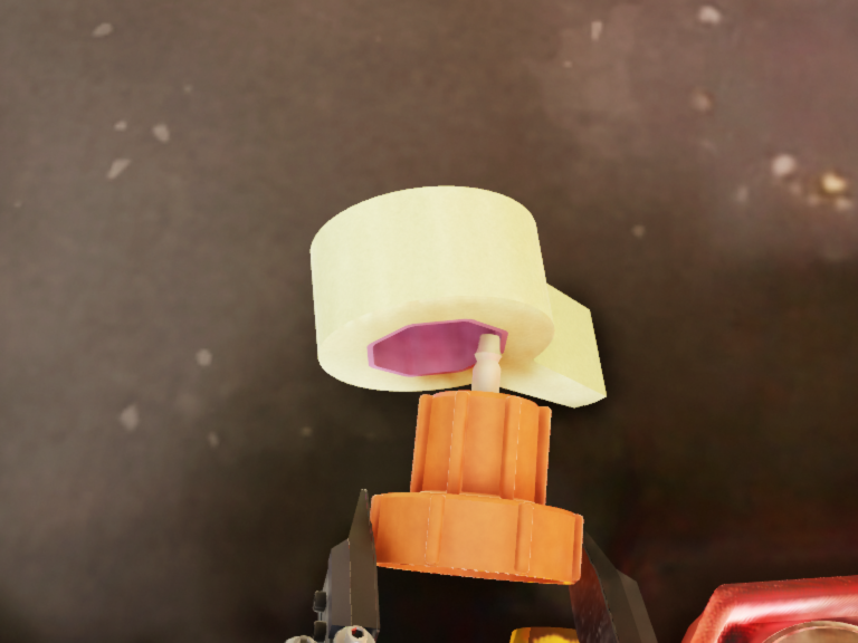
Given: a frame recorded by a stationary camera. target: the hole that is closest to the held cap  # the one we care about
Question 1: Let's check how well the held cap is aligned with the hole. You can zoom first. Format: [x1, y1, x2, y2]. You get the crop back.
[290, 120, 790, 620]
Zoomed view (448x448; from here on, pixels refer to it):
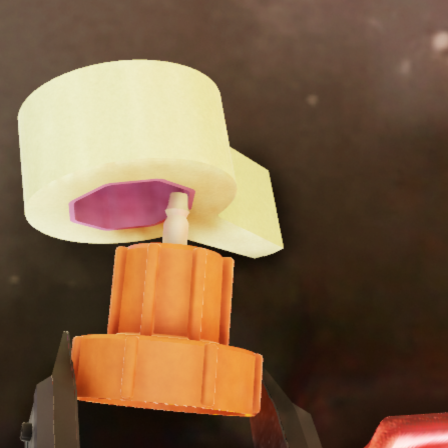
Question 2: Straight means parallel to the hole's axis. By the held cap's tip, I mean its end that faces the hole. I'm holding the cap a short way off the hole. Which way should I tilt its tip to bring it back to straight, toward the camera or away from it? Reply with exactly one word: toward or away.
away
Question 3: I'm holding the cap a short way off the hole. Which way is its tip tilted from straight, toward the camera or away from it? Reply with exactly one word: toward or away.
toward
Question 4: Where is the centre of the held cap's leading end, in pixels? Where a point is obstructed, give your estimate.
(178, 194)
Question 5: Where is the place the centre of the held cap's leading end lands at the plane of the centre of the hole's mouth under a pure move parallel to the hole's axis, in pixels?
(177, 186)
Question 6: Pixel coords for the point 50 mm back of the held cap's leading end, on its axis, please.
(166, 341)
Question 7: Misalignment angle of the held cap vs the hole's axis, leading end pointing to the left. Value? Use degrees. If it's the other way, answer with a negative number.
-13
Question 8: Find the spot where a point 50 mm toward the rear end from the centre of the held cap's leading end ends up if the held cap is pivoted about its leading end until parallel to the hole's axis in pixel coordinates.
(200, 337)
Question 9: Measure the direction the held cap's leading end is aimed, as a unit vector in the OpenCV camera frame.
[0.10, -0.96, 0.27]
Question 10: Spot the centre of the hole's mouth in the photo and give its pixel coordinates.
(131, 206)
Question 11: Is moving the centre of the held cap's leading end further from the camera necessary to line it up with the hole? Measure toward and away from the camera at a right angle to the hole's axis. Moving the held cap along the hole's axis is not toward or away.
yes
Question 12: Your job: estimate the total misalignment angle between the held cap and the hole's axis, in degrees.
15°
